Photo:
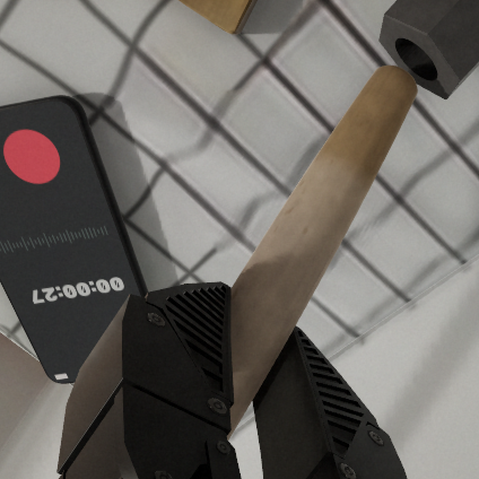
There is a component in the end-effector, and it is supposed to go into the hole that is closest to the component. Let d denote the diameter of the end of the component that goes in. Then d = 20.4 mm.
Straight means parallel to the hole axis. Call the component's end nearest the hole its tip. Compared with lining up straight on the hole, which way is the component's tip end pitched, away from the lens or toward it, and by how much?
Away from the lens, 12°

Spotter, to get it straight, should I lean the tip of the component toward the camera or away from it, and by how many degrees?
Toward the camera, 12°

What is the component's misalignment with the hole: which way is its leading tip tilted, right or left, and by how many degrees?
Left, 11 degrees

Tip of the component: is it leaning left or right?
Left.

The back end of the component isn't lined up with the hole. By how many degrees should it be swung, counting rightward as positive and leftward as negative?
-11°
